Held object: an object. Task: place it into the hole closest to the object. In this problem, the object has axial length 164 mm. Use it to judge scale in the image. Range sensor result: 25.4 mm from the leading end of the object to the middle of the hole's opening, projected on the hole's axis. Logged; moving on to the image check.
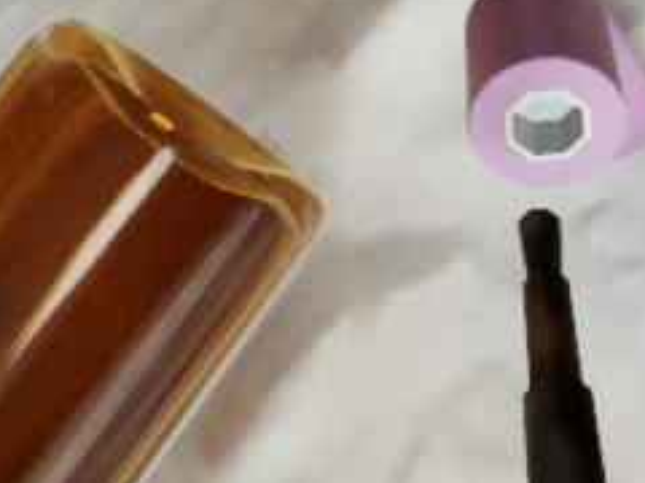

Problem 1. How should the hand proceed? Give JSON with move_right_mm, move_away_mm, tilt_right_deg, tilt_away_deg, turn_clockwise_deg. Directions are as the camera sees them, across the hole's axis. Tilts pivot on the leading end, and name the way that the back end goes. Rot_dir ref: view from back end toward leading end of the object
{"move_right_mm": 3.2, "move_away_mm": 0.0, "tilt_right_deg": 0, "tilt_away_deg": 13, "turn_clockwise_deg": 0}
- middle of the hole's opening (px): (548, 125)
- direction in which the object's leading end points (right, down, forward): [-0.02, -0.31, 0.95]
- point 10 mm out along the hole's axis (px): (552, 161)
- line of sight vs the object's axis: 27°
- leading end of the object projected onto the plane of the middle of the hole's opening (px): (529, 128)
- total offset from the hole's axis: 3.2 mm
